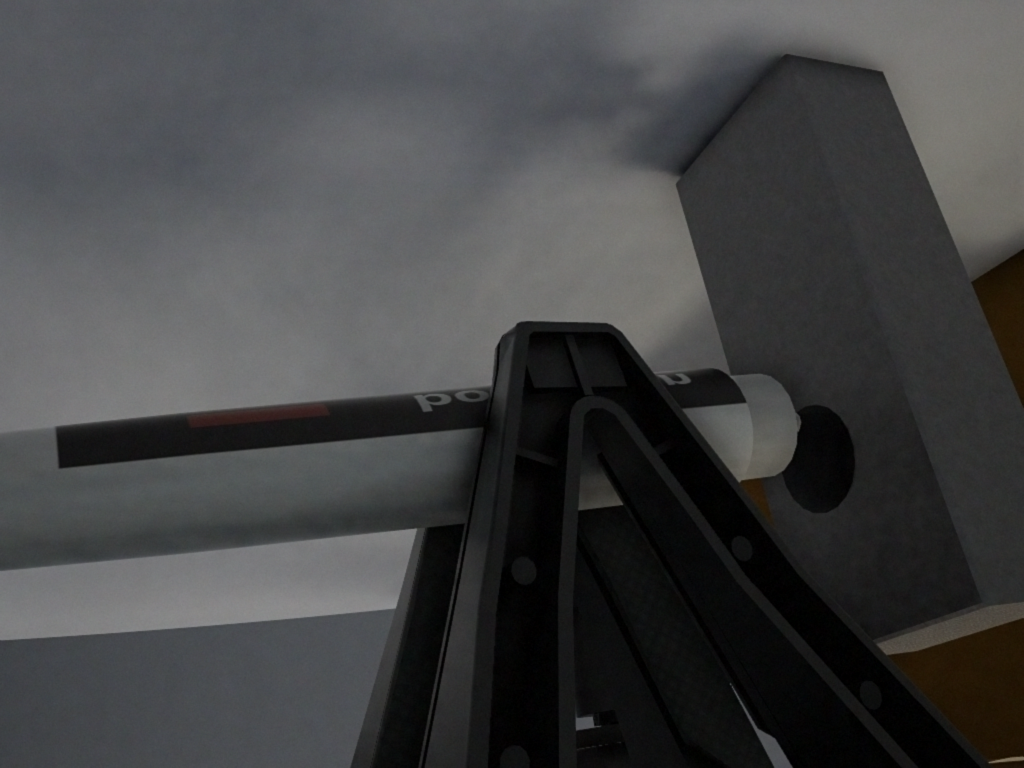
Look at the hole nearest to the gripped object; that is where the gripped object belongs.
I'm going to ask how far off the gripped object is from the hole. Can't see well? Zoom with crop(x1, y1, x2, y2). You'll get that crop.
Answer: crop(440, 220, 870, 650)
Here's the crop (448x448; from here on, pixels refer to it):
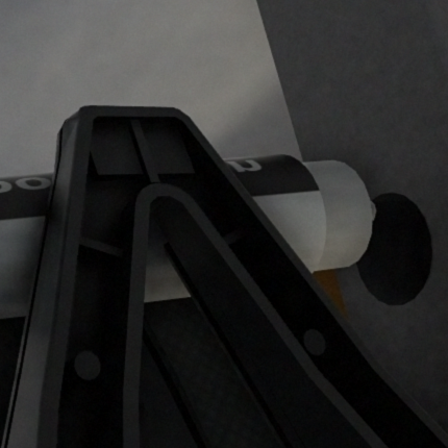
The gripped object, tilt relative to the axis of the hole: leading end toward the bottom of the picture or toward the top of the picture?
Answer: up
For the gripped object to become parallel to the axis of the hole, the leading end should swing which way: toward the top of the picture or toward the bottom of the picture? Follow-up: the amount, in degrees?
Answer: down, 4°
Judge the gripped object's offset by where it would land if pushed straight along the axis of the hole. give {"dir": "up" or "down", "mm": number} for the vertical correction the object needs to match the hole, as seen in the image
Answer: {"dir": "down", "mm": 5.2}
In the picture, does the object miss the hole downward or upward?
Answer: It misses upward in the picture.
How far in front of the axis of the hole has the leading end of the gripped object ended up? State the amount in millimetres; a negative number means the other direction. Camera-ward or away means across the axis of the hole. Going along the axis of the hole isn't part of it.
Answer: +1.4
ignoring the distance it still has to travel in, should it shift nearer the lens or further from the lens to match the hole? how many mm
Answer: further from the lens, 1.4 mm
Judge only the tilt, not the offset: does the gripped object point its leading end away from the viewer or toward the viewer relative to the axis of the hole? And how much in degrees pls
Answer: away, 1°
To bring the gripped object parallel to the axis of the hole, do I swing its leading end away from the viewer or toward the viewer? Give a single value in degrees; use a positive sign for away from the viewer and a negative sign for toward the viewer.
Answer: -1
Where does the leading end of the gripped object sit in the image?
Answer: (371, 210)
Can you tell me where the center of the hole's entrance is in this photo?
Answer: (391, 248)
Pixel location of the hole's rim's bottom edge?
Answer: (393, 306)
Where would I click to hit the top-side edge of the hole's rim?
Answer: (389, 192)
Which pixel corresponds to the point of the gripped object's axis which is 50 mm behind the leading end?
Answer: (21, 245)
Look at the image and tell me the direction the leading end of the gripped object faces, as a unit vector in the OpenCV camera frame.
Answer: [0.90, -0.06, 0.43]
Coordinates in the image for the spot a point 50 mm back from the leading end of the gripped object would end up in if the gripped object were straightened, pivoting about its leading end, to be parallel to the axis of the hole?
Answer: (16, 211)
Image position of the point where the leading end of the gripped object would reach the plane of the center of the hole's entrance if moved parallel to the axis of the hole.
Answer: (397, 210)
